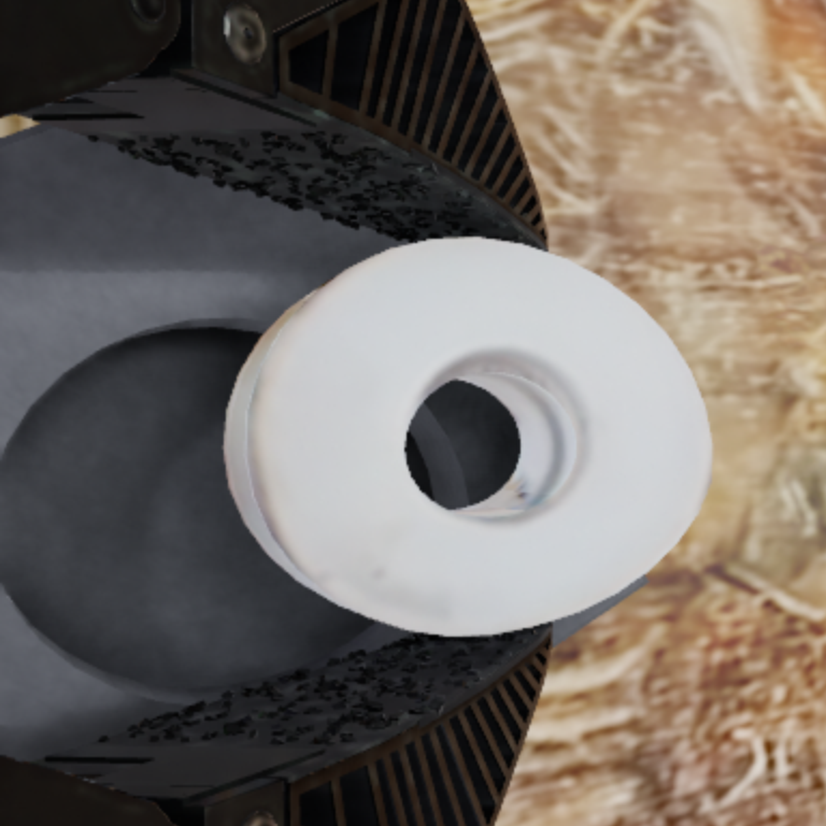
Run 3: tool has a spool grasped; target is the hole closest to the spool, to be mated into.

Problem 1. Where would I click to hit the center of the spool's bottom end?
[450, 447]
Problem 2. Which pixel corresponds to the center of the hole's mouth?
[252, 517]
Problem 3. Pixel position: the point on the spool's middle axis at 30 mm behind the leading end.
[500, 447]
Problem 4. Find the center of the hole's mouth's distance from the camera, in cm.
21.9 cm
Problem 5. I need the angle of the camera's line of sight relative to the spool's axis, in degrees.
11 deg
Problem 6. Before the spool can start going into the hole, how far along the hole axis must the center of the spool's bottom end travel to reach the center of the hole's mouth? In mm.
Hard to tell when looking along the axis: about 0 to 18 mm. A look from the side would settle it.
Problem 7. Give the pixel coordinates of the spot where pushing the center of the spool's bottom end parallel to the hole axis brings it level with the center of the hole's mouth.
[441, 447]
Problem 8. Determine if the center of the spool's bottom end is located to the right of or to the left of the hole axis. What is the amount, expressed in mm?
right, 23.6 mm
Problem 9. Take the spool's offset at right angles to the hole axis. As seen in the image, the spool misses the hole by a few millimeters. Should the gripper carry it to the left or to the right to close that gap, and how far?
To the left, 23.6 mm
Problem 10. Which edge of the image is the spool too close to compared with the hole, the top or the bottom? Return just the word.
top
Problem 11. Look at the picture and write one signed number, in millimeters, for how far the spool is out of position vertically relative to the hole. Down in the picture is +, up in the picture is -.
-9.5 mm
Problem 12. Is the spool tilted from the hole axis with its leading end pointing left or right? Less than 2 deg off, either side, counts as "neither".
right
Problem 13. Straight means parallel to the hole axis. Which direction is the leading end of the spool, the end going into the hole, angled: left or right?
right
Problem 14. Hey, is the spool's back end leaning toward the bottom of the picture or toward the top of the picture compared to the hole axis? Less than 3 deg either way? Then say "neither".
neither
